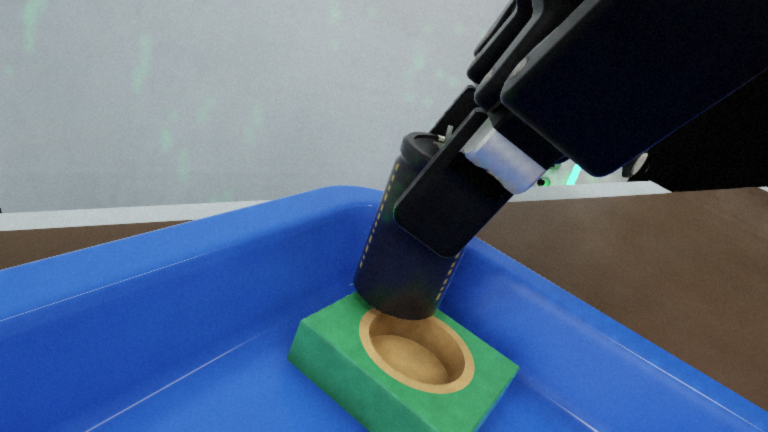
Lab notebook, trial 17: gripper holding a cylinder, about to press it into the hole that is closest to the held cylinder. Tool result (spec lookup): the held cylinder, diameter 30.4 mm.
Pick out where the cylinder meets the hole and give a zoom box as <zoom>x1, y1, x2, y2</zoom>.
<zoom>300, 162, 570, 432</zoom>
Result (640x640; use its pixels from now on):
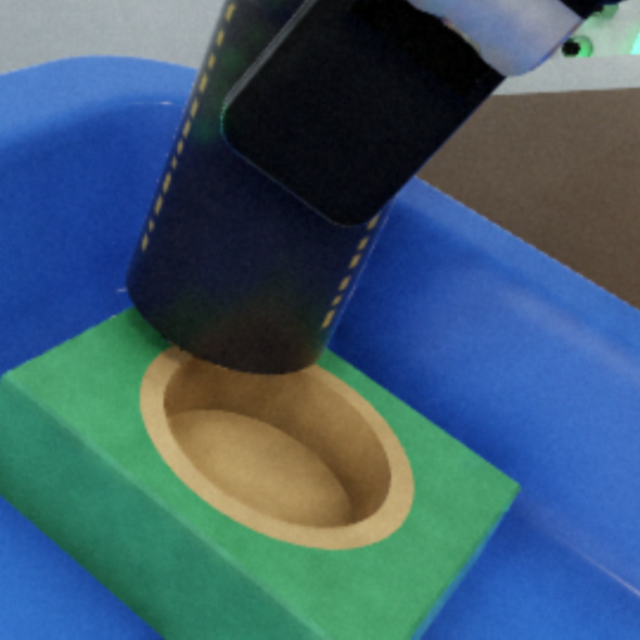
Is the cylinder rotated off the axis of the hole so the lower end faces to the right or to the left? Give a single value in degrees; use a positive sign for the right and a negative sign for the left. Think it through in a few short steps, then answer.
Lower end at (225, 308)
10 mm back along its center line: (248, 251)
If it were straight, that would be at (250, 251)
The difference has a component of 1.9 px to the left
At about 7.24 px/mm, that's 1.9 / 7.24 = 0.3 mm
Its back end leans asin(0.3 / 10) = 2° that way, so its lower end points to the right
Answer: 2
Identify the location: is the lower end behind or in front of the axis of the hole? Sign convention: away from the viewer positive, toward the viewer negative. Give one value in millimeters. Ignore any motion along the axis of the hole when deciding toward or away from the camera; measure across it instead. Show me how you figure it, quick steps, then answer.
Lower end at (225, 308), hole at (278, 433)
Gap along the axis ≈ 3.1 mm
Pushed straight in, it lands at (217, 324)
Its miss has a component of 69.7 px away from the viewer
Scale that way ≈ 4.17 px/mm
Offset = 69.7 / 4.17 = 16.7 mm
Answer: 16.7
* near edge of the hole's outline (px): (248, 507)
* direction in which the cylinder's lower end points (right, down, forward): [-0.32, 0.85, 0.42]
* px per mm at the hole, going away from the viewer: 4.6
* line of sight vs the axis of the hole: 54°
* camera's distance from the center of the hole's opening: 16.3 cm
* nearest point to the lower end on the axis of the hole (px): (287, 415)
